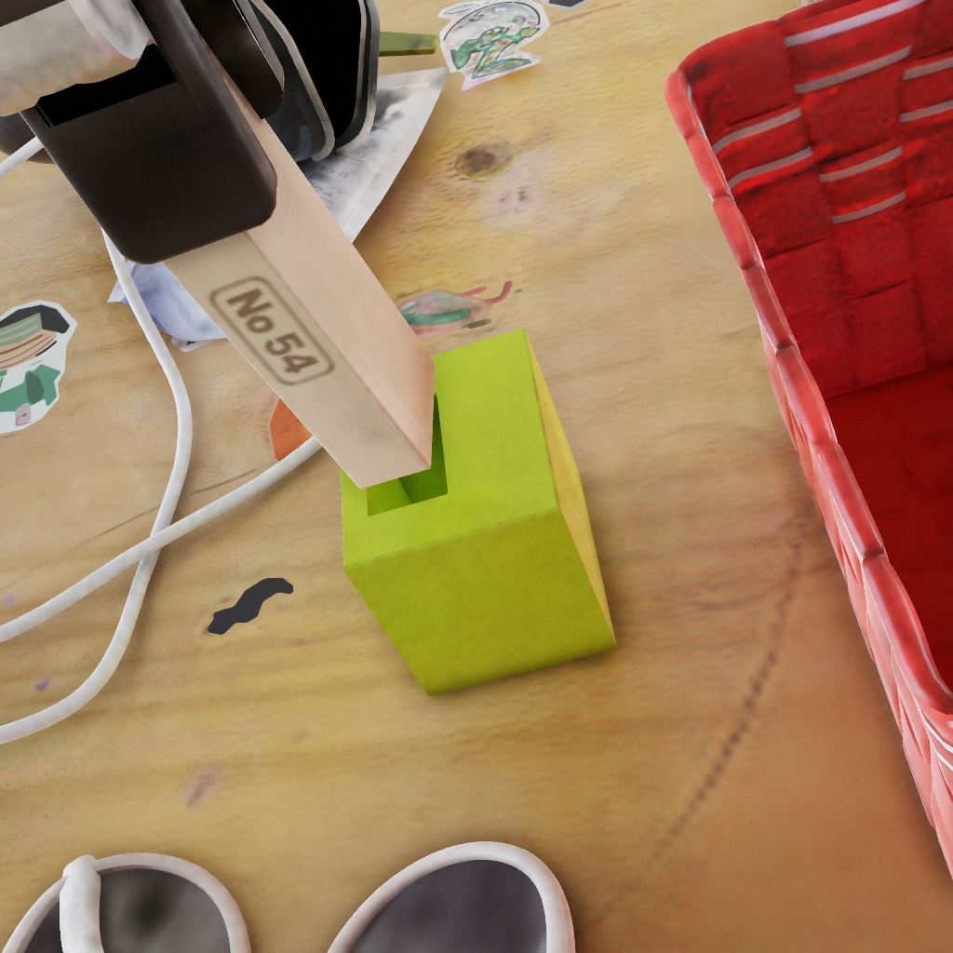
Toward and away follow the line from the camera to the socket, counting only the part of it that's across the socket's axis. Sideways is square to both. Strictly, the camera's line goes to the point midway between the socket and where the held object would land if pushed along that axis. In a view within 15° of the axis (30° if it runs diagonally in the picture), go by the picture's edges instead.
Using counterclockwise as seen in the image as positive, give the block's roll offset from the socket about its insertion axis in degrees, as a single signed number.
-7
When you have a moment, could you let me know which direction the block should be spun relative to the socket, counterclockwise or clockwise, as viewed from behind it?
Counterclockwise
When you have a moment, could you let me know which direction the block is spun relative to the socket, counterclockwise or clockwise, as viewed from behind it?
Clockwise
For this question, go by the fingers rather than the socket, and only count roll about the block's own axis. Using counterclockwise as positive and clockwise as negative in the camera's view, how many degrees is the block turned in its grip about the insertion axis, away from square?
-7°
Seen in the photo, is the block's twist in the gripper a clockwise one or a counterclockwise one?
It's a clockwise twist.
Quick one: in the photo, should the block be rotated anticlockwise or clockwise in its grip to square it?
It should be rotated anticlockwise in its grip.
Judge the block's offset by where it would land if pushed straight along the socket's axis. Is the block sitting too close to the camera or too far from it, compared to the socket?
Too close
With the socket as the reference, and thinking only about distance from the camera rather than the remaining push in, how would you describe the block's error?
Closer to the camera than the target
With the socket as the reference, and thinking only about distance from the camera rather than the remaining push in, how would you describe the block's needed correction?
Further from the camera
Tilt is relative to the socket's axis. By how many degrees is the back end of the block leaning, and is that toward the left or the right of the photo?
8°, toward the left.
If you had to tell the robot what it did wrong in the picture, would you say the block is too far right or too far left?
I'd say it's too far right.
